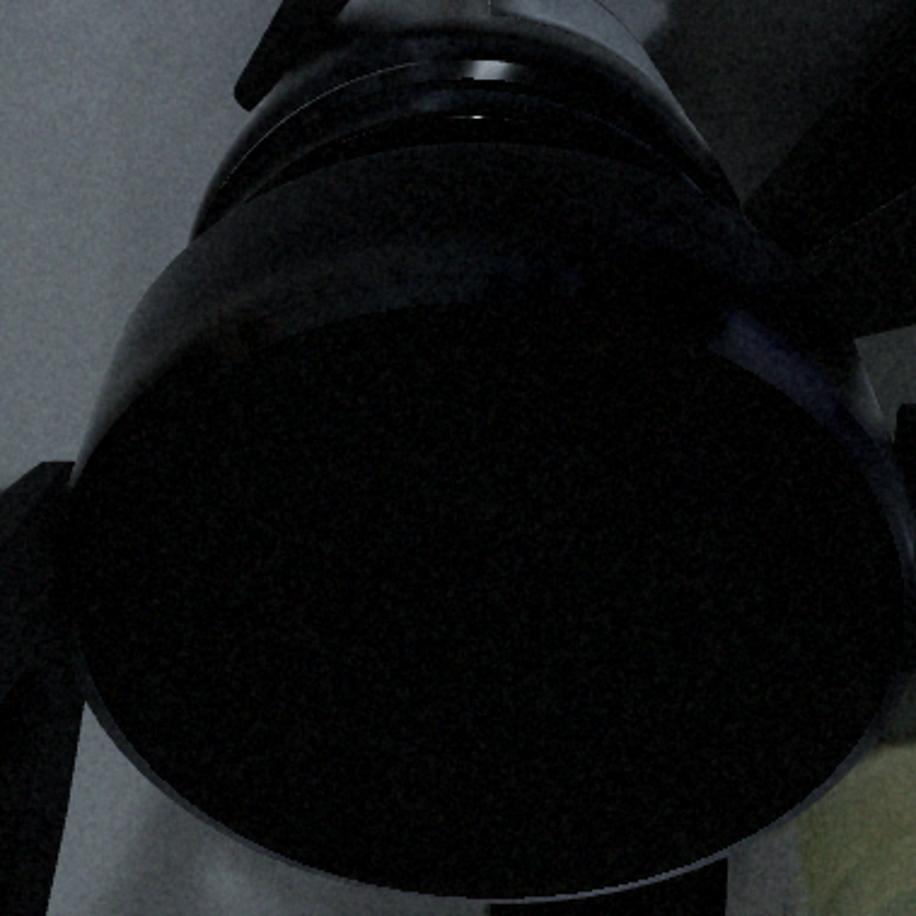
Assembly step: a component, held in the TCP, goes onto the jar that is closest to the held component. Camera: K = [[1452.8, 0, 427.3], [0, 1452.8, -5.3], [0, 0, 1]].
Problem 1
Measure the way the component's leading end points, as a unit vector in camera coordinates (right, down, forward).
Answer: [0.02, -0.43, 0.90]

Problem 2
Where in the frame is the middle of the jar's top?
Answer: (469, 416)

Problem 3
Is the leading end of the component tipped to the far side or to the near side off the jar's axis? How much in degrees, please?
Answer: 17° to the near side

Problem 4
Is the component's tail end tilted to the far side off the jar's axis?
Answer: yes

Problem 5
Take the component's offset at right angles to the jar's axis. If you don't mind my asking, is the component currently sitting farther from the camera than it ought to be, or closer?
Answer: closer

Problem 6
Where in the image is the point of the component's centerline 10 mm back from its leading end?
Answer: (486, 564)

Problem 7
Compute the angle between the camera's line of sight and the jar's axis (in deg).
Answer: 25

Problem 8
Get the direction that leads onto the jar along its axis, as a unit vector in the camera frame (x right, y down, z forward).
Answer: [0.03, -0.15, 0.99]

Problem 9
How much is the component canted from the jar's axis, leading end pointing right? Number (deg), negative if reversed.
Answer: 0

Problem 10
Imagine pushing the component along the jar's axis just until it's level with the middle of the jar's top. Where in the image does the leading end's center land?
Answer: (483, 407)

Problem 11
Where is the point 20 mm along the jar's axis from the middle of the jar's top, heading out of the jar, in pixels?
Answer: (470, 527)

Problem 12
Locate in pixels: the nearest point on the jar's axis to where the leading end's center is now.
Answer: (470, 480)
